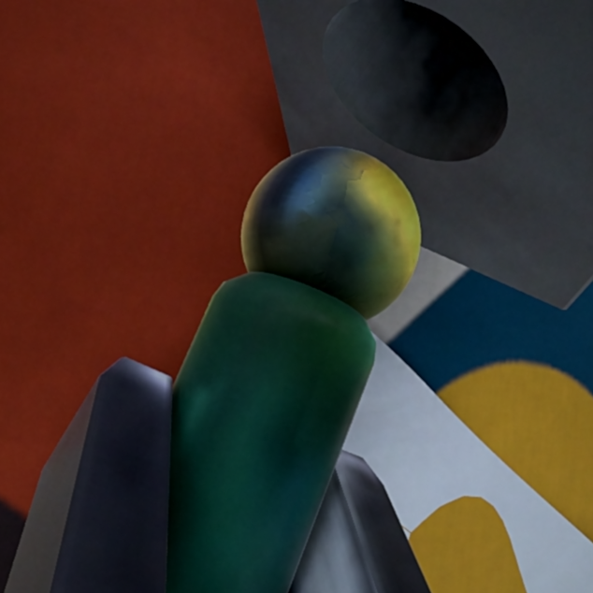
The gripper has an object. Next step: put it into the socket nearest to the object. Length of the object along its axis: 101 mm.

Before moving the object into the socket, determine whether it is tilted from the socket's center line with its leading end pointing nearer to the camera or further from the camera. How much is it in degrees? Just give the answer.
nearer, 5 degrees

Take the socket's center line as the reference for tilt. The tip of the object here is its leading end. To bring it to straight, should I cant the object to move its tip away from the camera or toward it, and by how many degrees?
Tip away from the camera, 5°

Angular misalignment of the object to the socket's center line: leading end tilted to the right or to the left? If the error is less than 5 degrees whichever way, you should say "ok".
left

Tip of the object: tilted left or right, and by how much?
Left by 10°

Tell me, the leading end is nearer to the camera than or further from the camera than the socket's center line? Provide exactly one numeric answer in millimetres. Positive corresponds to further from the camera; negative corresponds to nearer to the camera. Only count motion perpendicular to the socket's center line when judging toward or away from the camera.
0

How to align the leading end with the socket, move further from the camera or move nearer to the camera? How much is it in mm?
0 mm
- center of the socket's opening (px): (409, 90)
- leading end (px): (362, 161)
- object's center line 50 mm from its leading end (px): (230, 485)
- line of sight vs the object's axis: 64 degrees
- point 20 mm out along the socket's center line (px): (347, 188)
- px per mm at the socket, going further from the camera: 4.4
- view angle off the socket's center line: 52 degrees
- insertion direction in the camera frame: [0.51, -0.82, 0.26]
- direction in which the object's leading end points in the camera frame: [0.37, -0.91, 0.17]
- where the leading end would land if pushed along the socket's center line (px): (407, 90)
